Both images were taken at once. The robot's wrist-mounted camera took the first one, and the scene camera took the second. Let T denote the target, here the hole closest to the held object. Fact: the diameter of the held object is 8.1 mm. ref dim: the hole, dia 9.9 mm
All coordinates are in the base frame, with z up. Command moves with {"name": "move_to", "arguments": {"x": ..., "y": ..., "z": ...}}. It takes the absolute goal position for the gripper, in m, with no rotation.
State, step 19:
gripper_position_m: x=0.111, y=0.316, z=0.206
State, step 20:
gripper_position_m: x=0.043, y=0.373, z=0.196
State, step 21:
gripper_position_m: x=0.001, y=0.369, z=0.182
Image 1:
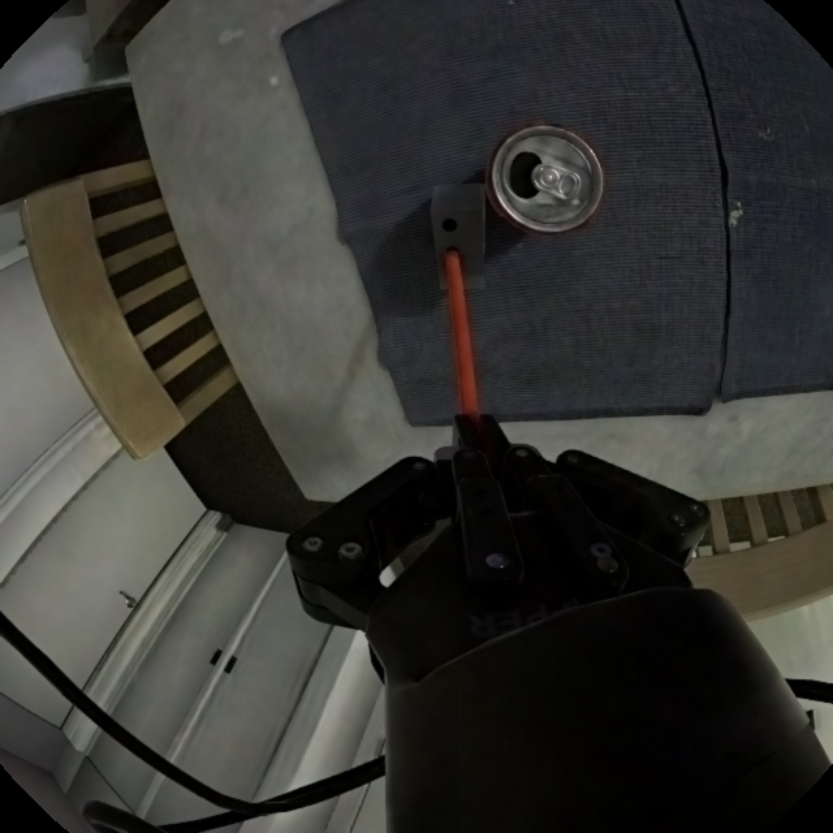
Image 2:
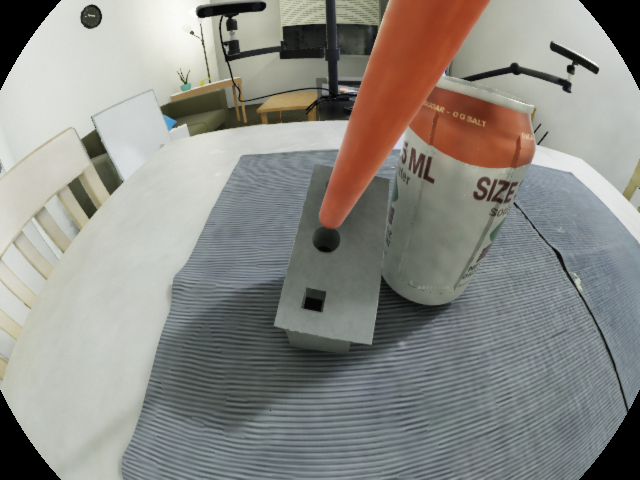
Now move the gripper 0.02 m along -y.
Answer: {"name": "move_to", "arguments": {"x": 0.001, "y": 0.349, "z": 0.182}}
